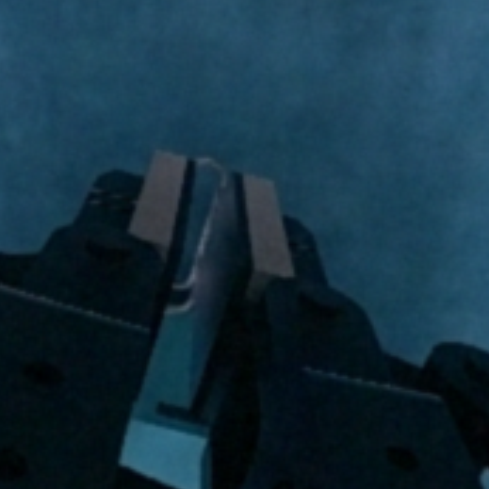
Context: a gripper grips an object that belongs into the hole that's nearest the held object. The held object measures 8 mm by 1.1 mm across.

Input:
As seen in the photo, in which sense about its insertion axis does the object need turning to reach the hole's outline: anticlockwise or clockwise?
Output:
clockwise
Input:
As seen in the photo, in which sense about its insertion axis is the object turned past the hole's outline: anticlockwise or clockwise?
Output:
anticlockwise
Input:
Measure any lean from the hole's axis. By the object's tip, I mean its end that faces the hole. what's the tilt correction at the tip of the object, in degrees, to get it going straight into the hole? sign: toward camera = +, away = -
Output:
-4.1°
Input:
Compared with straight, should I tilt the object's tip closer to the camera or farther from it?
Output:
Farther from the camera.
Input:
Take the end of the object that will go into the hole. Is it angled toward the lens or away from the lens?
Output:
Toward the lens
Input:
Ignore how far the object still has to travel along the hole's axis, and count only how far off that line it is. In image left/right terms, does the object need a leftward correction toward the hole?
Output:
No
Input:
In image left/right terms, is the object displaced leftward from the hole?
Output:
Yes
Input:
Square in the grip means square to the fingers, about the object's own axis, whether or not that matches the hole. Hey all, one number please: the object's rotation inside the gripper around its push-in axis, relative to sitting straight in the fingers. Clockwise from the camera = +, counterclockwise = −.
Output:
-12.8°
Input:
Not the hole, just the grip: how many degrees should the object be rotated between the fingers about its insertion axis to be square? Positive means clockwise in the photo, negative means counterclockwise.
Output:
12.8°
